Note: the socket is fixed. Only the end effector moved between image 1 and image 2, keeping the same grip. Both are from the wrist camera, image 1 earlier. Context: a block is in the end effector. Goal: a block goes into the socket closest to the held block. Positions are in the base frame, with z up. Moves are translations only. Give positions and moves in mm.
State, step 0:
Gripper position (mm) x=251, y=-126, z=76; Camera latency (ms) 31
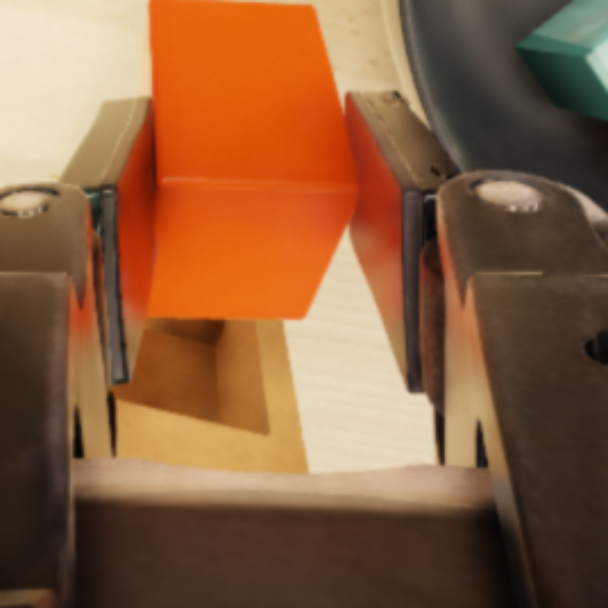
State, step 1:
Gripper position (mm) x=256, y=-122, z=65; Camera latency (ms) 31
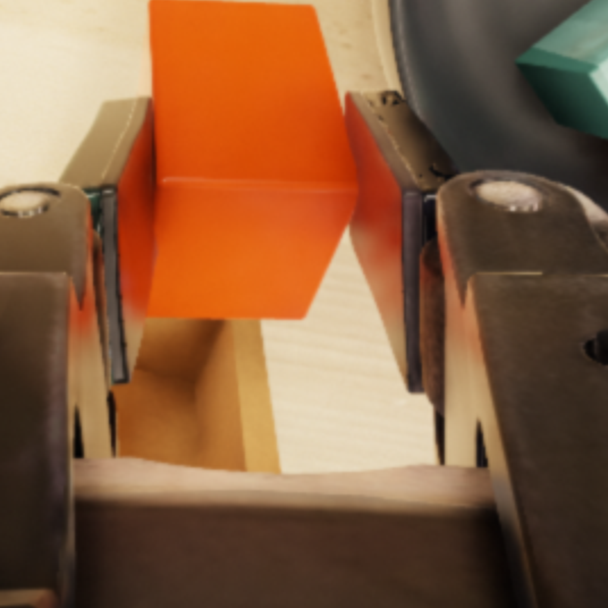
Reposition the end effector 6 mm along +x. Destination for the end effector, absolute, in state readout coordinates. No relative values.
x=262, y=-122, z=65

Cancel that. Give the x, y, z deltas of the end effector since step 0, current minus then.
x=5, y=4, z=-11
